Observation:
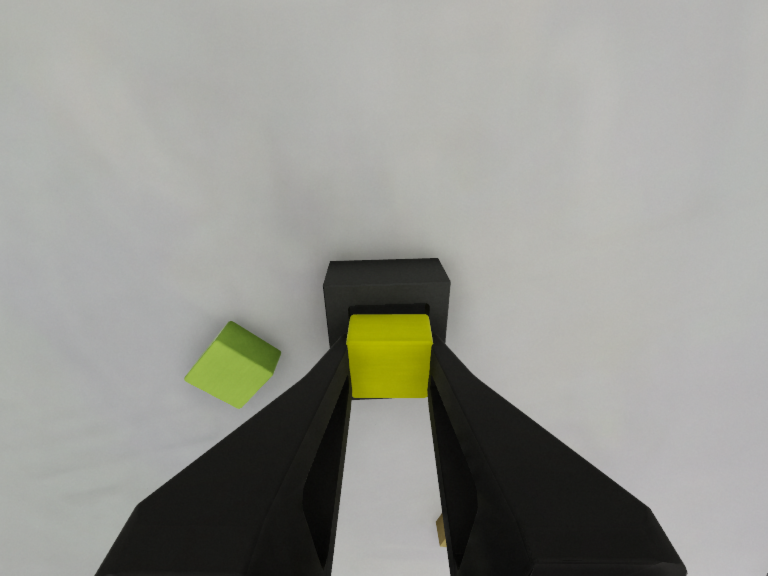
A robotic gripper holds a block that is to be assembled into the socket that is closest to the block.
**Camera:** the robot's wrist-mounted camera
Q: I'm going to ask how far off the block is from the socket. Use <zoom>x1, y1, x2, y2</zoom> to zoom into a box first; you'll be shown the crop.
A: <zoom>300, 270, 460, 430</zoom>
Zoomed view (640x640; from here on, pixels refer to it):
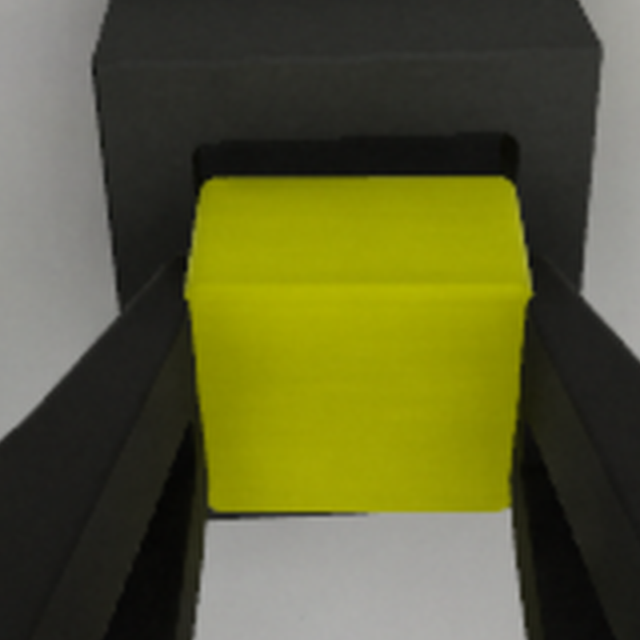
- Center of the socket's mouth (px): (357, 274)
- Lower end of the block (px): (358, 289)
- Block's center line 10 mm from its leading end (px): (358, 368)
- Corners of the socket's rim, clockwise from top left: (190, 142), (520, 131), (505, 390), (210, 402)
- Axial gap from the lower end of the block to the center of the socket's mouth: 2.5 mm
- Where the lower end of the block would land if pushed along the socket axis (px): (356, 273)
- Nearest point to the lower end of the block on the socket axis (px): (358, 289)
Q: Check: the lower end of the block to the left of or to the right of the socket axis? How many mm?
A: Left, 0.1 mm
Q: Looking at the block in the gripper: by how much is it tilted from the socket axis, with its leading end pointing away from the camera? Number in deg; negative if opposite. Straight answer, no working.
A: -7.2
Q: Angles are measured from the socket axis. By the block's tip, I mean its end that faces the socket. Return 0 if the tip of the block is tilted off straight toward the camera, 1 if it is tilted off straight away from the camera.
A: 0
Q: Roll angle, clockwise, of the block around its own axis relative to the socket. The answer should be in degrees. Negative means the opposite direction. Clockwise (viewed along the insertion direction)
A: -0.1
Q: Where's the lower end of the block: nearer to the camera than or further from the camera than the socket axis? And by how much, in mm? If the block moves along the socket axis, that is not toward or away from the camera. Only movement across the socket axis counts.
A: 0.0 mm
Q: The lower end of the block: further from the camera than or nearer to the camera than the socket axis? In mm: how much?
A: 0.0 mm
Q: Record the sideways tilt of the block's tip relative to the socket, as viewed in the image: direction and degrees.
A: Right, 3.7°
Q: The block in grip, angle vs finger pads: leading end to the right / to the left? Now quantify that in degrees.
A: 0.0 degrees
